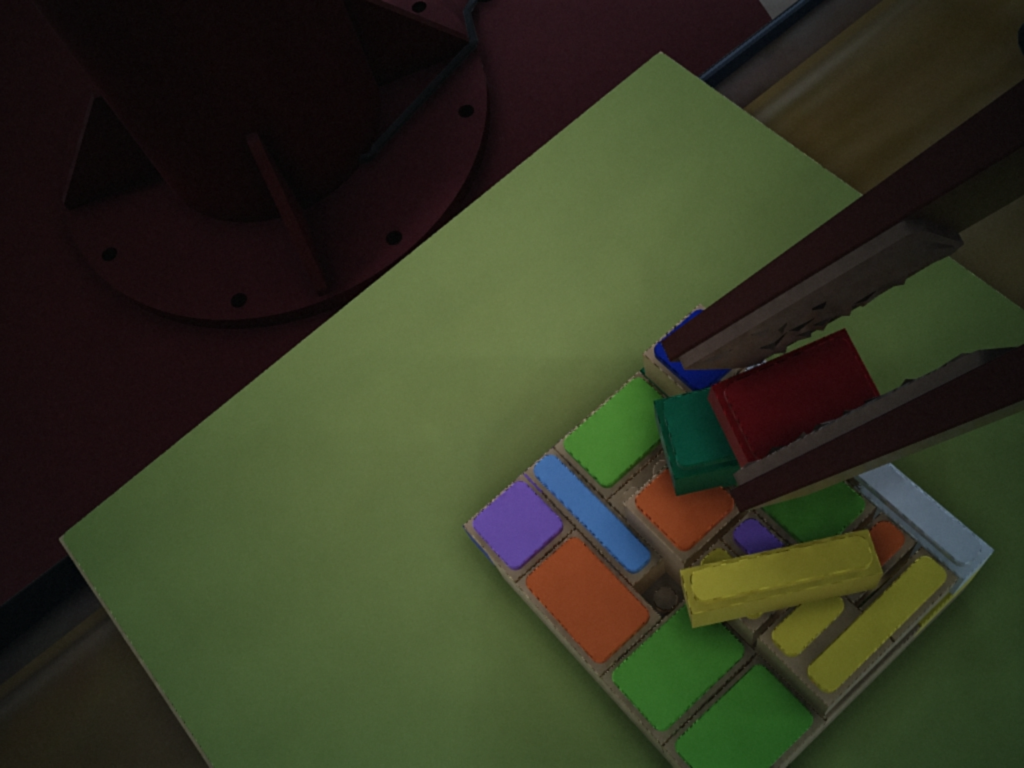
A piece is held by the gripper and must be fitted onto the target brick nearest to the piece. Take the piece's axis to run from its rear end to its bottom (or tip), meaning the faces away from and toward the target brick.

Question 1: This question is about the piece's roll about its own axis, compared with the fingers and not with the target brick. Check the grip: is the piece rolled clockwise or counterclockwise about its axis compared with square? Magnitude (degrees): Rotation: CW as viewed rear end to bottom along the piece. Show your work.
Across its bottom, its midline runs from [770, 370] to [812, 453]
Square in the fingers, that would run from [771, 370] to [811, 454]
So it's rolled about 1° counterclockwise
=> 1° counterclockwise

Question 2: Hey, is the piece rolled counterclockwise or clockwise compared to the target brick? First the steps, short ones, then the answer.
Across its bottom, its midline runs from [770, 370] to [812, 453]
Matched to the target brick, that would run from [779, 368] to [804, 456]
So it's rolled about 11° counterclockwise
=> Counterclockwise

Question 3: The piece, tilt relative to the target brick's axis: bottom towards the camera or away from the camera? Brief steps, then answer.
If it were straight, the piece would be seen about 25° from end-on
It's seen about 14° from end-on
Its rear end leans 25 - 14 = 11° towards the camera, so its bottom points away from the camera
=> Away

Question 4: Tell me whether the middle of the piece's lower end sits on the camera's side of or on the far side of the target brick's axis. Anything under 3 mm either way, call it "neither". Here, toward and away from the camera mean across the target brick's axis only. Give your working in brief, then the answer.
Bottom at [791, 411], target brick at [751, 414]
Gap along the axis ≈ 4.5 mm
Pushed straight on, it lands at [789, 422]
Its miss has a component of 3.9 px towards the camera
Scale that way ≈ 5.22 px/mm
Offset = 3.9 / 5.22 = 0.7 mm
=> neither

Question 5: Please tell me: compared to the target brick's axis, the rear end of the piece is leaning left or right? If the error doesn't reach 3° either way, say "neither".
Right

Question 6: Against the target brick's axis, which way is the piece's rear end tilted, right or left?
Right

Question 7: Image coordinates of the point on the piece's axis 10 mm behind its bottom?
[800, 399]

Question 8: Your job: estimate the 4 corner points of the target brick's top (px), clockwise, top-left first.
[659, 399], [823, 360], [848, 429], [678, 469]

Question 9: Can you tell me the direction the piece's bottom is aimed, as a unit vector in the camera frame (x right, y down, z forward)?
[0.11, 0.23, 0.97]

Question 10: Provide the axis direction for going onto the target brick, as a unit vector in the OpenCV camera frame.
[0.17, 0.43, 0.89]
